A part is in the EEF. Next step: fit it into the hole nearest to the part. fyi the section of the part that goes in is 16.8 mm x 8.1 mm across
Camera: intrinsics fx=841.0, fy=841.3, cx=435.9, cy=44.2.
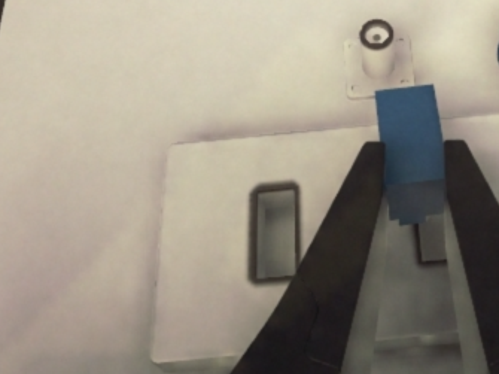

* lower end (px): (412, 188)
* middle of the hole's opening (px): (442, 215)
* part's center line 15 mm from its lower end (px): (411, 158)
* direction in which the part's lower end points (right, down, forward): [-0.01, 0.55, 0.83]
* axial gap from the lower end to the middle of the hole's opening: 4.3 mm
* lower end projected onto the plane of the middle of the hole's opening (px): (412, 195)
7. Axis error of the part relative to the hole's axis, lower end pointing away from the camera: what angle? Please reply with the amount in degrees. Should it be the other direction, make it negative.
-1
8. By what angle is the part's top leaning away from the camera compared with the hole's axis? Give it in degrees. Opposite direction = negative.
+1
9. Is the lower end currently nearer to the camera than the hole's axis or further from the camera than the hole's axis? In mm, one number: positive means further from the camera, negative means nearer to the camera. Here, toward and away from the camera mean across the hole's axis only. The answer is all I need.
+4.9
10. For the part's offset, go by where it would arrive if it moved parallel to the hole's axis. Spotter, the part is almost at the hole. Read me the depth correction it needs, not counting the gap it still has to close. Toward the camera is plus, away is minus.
+4.9 mm
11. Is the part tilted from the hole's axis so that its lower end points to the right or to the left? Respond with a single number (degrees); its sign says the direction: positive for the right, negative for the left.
-1
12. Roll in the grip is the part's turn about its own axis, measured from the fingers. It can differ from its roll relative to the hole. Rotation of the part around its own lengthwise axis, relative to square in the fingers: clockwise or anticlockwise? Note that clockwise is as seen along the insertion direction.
anticlockwise
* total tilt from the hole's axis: 1°
